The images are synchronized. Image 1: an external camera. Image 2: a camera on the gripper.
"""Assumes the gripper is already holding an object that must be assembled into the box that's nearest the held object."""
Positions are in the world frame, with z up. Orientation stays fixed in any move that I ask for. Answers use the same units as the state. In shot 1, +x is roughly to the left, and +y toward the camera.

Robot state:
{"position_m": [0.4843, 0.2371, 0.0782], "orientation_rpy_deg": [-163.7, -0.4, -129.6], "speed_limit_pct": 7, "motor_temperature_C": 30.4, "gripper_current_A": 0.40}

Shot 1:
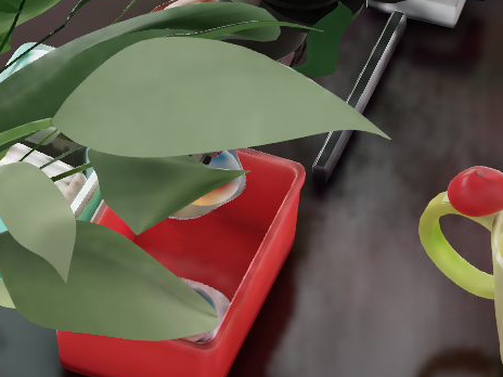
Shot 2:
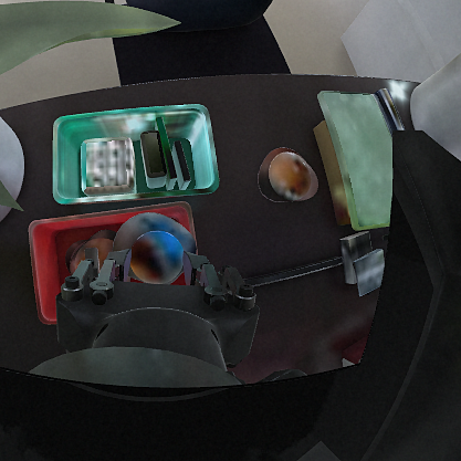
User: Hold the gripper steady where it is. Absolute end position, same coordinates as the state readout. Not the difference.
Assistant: [0.4843, 0.2371, 0.0782]
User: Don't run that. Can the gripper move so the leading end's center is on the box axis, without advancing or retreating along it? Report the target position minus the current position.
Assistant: [0.0095, 0.0373, 0.0000]
